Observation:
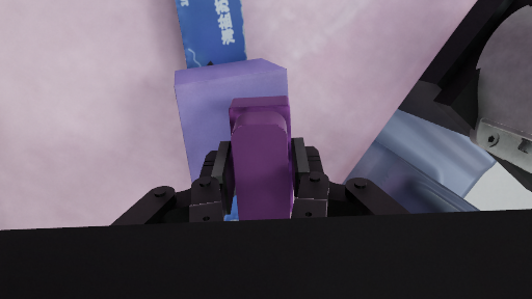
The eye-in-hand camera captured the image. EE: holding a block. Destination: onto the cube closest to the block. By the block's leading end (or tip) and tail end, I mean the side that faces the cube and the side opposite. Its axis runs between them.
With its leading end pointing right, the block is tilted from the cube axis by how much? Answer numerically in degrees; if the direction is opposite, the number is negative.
15

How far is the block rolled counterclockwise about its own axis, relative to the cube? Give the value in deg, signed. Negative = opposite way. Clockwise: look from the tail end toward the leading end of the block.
-2

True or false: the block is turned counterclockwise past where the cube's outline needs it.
False

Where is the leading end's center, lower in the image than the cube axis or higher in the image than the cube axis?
lower

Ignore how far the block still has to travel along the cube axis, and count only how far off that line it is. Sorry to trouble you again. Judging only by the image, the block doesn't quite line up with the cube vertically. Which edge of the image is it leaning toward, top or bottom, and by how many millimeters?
Bottom, 4 mm

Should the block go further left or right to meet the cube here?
left

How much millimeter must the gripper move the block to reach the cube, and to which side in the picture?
9 mm to the left

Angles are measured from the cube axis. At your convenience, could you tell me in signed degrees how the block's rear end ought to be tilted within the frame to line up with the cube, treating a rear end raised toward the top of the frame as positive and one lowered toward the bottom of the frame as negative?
+4°
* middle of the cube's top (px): (238, 130)
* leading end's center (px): (263, 149)
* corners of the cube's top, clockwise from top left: (173, 83), (287, 68), (295, 170), (192, 190)
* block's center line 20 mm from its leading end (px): (262, 164)
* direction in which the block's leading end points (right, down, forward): [0.02, -0.39, 0.92]
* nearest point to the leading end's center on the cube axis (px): (247, 145)
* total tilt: 15°
